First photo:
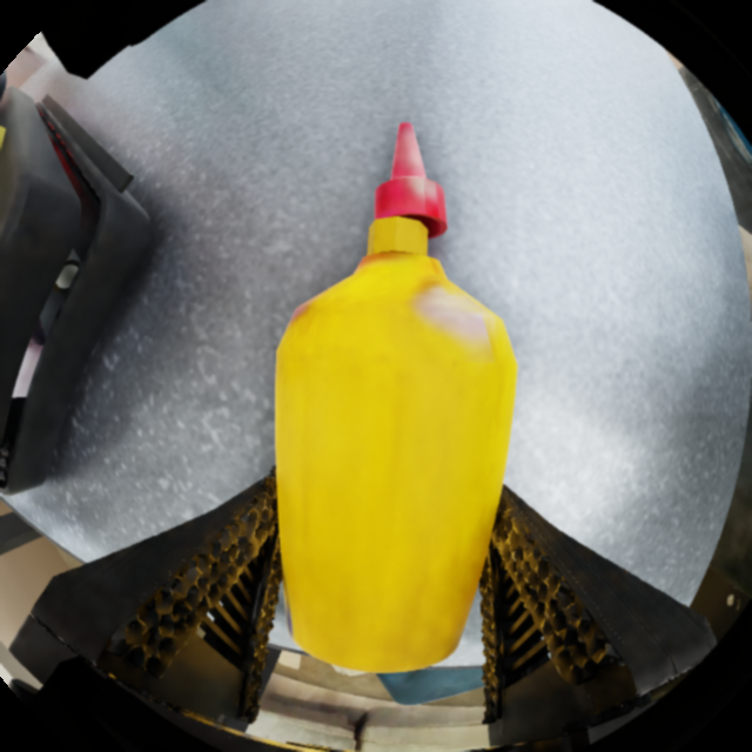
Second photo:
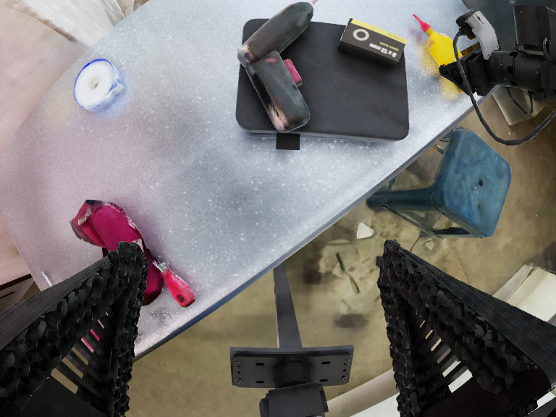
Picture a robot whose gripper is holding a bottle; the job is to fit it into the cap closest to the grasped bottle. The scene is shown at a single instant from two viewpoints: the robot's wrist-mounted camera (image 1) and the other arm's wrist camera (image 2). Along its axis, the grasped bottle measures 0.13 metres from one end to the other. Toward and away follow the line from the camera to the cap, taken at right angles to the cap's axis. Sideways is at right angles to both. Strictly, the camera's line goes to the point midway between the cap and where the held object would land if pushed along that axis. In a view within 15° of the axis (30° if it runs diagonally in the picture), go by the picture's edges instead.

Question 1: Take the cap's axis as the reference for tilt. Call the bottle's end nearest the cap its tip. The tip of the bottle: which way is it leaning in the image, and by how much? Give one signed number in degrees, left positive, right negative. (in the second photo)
-3.2°
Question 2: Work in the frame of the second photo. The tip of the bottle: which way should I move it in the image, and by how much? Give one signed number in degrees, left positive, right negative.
3.2°
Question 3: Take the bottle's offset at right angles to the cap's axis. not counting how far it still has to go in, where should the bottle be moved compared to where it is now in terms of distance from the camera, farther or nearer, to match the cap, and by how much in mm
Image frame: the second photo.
farther, 4.6 mm
